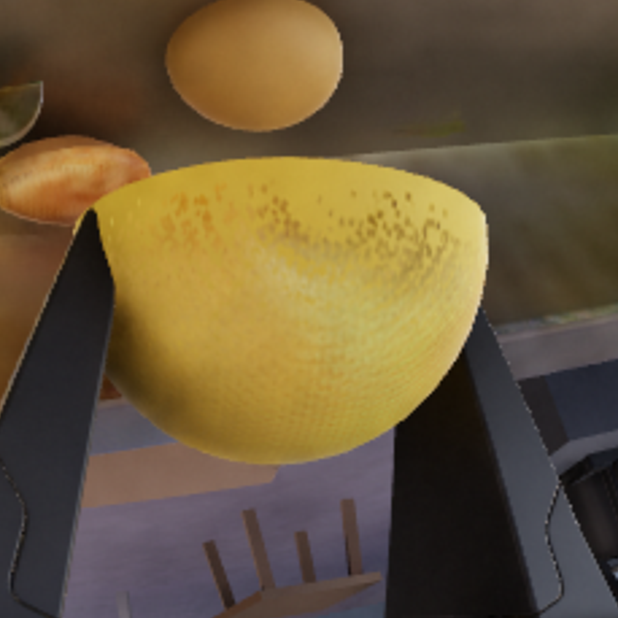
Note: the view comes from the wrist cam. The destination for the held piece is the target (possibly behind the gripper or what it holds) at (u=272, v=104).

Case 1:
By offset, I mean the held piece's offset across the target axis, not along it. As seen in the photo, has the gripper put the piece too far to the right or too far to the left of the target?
It has put it too far to the left.

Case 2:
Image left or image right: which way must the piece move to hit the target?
Image right

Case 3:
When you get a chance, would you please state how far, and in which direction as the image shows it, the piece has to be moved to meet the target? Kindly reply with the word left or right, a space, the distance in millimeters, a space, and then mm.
right 5.2 mm

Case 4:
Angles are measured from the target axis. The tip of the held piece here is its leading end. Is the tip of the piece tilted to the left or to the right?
The tip is tilted to the right.

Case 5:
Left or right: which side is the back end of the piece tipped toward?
Left

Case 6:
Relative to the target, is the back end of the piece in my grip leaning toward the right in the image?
No

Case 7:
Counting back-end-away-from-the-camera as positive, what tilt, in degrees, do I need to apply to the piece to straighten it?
-10 degrees

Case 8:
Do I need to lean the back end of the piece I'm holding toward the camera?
Yes.

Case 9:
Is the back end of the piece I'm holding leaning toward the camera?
No.

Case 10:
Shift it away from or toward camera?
Away

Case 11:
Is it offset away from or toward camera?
Toward

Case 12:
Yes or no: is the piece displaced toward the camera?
Yes
